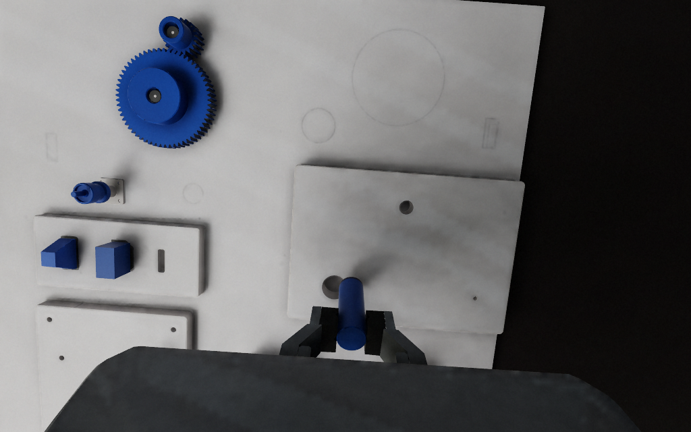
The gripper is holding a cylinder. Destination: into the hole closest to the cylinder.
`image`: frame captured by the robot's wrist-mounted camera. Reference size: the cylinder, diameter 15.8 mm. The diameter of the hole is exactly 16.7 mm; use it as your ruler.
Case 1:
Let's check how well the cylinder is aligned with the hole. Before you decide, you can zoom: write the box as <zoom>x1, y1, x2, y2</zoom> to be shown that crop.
<zoom>300, 240, 420, 360</zoom>
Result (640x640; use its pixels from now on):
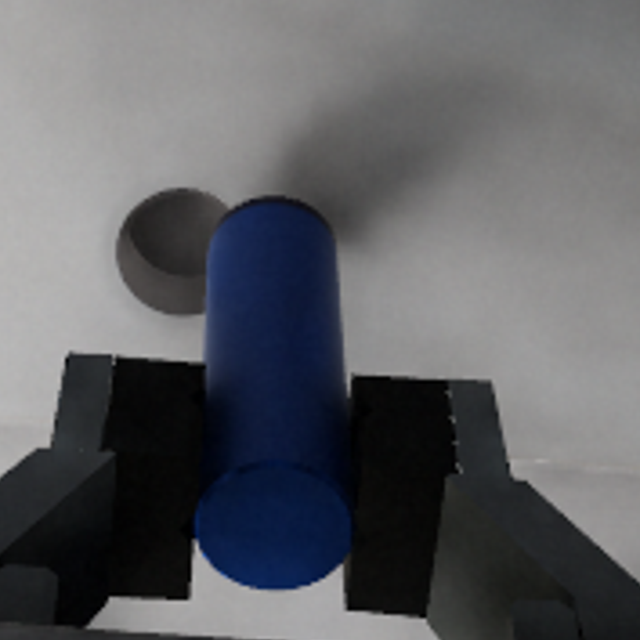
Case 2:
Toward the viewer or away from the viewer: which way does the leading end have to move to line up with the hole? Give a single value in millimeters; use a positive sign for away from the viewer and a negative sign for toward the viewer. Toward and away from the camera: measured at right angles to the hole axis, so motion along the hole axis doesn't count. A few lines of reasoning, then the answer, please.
Leading end at (272,249), hole at (182,252)
Gap along the axis ≈ 8.4 mm
Pushed straight in, it lands at (272,226)
Its miss has a component of 33.4 px toward the viewer
Scale that way ≈ 7.55 px/mm
Offset = 33.4 / 7.55 = 4.4 mm
So: +4.4
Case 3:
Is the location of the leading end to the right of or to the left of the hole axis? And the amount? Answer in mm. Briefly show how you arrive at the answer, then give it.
Leading end at (272,249), hole at (182,252)
Gap along the axis ≈ 8.4 mm
Pushed straight in, it lands at (272,226)
Its miss has a component of 87.6 px to the right
Scale that way ≈ 7.85 px/mm
Offset = 87.6 / 7.85 = 11.2 mm
So: 11.2 mm right
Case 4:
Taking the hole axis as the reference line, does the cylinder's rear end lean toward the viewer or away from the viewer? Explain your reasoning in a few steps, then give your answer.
Leading end at (272,249)
30 mm back along its center line: (273,404)
If it were straight, that would be at (271,348)
The difference has a component of 59.0 px away from the viewer
At about 8.94 px/mm, that's 59.0 / 8.94 = 6.6 mm
Its rear end leans asin(6.6 / 30) = 13° that way, so its leading end points toward the viewer
So: away
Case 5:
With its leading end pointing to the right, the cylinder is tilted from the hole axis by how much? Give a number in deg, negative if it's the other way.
-1
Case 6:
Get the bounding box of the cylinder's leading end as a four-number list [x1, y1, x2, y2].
[208, 193, 336, 304]
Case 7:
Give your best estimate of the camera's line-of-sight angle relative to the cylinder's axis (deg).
33
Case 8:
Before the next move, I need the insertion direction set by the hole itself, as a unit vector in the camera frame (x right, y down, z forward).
[0.02, -0.14, 0.99]
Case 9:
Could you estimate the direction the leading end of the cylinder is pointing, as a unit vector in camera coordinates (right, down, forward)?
[0.01, -0.35, 0.94]
